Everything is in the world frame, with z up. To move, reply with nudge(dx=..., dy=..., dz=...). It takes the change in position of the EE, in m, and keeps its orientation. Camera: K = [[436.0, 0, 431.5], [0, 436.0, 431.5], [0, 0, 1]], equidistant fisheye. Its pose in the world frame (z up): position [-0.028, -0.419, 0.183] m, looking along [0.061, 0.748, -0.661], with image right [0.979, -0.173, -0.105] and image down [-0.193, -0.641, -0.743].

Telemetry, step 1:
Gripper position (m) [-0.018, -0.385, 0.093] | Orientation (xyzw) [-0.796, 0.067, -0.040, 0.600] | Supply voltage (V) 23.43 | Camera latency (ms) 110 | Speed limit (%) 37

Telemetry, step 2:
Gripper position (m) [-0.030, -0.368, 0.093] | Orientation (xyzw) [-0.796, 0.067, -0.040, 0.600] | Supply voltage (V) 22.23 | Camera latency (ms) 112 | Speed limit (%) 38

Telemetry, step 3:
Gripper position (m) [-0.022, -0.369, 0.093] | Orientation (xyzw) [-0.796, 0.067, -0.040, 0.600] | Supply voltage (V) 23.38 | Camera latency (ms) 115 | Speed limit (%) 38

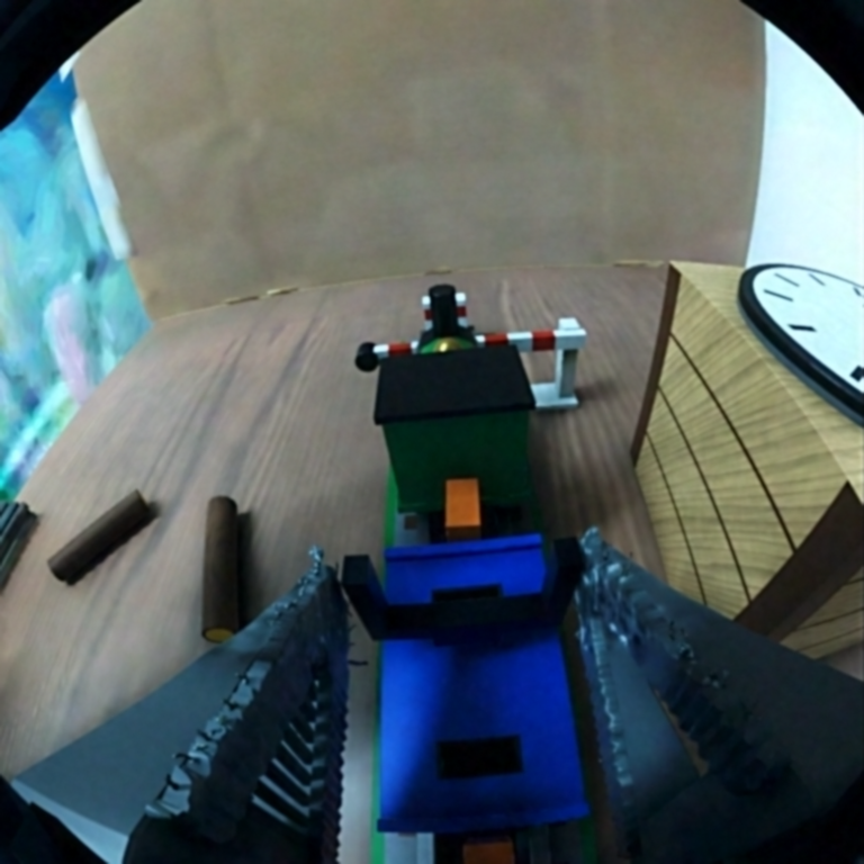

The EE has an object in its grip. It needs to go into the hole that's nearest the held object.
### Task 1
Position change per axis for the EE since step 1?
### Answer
[-0.004, 0.016, 0.000]
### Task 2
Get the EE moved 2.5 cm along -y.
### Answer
nudge(dx=0.000, dy=-0.025, dz=0.000)
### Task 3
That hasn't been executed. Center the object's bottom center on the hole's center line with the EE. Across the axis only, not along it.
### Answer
nudge(dx=0.003, dy=0.015, dz=0.000)
